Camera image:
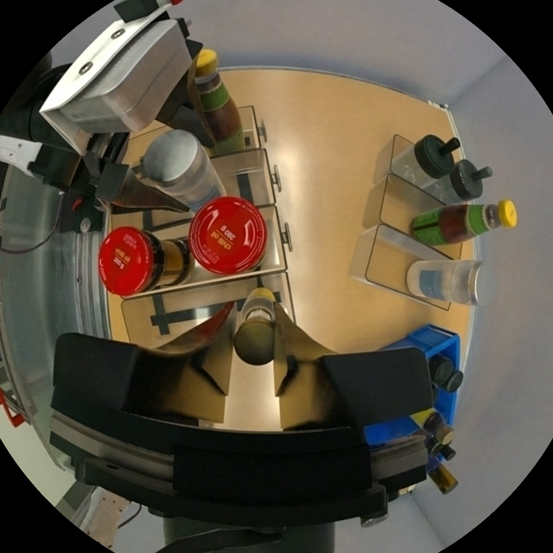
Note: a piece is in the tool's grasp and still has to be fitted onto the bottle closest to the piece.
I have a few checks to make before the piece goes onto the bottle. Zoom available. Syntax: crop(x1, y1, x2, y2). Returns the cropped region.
crop(200, 280, 300, 380)
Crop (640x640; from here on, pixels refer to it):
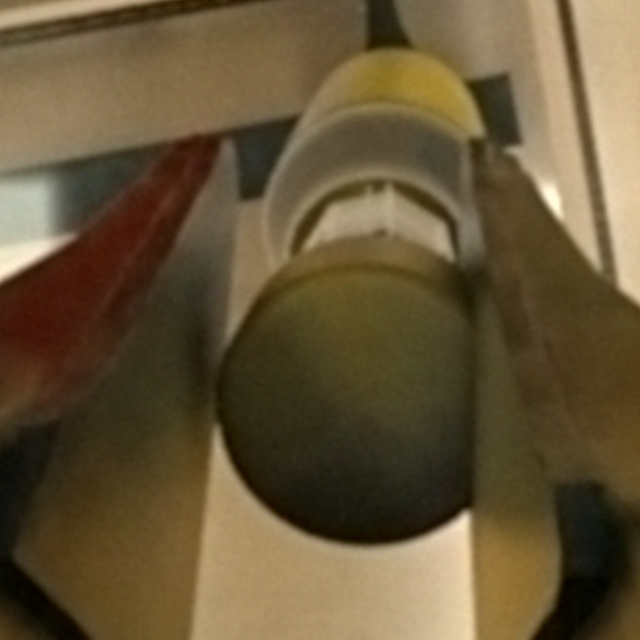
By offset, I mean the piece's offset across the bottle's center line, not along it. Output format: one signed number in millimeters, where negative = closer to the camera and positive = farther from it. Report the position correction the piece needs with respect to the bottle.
2
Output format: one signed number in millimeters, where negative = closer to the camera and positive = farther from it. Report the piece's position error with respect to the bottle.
-2
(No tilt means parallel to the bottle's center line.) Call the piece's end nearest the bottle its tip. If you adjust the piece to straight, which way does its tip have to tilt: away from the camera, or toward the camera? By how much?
Toward the camera, 4 degrees
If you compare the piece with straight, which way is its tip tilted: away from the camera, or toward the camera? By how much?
Away from the camera, 4 degrees
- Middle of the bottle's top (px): [375, 298]
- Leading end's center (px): [371, 362]
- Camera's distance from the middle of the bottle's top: 17.6 cm
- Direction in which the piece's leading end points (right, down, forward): [-0.05, 0.03, 1.00]
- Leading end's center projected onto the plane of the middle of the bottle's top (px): [379, 285]
